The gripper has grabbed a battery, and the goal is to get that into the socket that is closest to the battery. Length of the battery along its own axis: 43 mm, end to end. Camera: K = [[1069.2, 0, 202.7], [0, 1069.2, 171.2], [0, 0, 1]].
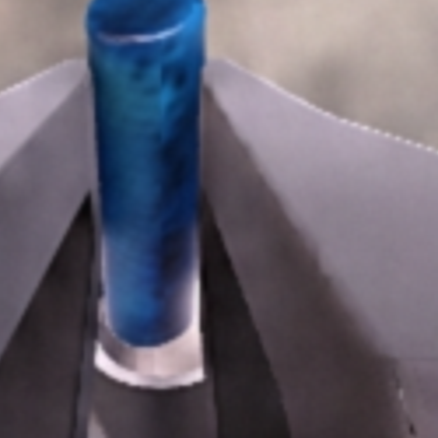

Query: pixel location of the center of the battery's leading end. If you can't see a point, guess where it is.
(152,316)
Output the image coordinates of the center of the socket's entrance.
(167,325)
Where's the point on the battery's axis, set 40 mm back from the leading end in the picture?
(142,30)
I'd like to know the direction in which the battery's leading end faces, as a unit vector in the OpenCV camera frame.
[-0.01, 0.71, 0.70]
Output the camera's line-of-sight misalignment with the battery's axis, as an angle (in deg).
38 degrees
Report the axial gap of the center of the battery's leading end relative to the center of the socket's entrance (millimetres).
2.0 mm
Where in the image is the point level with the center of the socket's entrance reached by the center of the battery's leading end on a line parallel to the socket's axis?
(152,329)
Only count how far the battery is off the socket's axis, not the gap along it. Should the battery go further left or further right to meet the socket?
right
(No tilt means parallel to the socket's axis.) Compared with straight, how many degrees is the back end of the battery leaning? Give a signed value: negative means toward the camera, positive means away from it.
-10°
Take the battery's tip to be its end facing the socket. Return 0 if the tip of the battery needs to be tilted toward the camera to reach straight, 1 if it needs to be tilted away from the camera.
0
